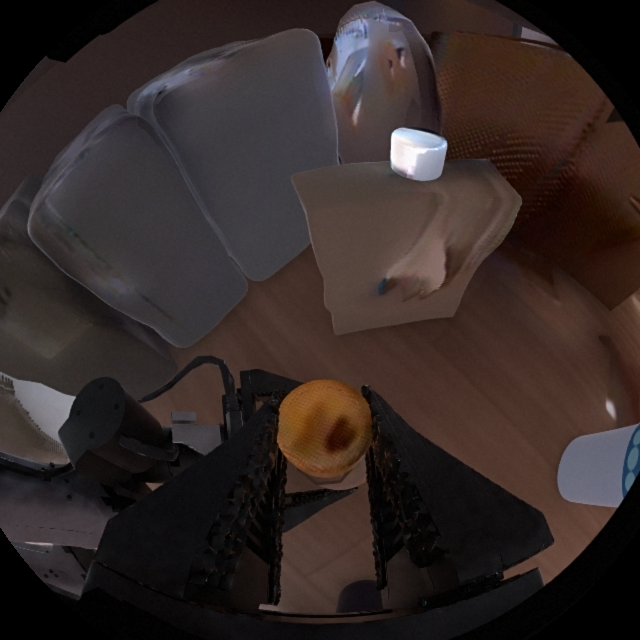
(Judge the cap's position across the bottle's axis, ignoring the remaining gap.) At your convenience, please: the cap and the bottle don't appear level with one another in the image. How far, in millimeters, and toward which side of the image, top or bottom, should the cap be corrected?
Toward the bottom, 8.5 mm
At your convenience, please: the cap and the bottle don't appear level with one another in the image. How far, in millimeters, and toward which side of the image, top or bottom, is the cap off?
Toward the top, 8.5 mm
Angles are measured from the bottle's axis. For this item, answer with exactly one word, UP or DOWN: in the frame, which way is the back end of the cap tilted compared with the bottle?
UP
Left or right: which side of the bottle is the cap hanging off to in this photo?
right
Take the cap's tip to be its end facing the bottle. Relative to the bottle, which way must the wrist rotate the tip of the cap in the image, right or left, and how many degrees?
Right, 6 degrees
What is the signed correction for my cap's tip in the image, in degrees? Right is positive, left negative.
6°
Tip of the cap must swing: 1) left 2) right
2
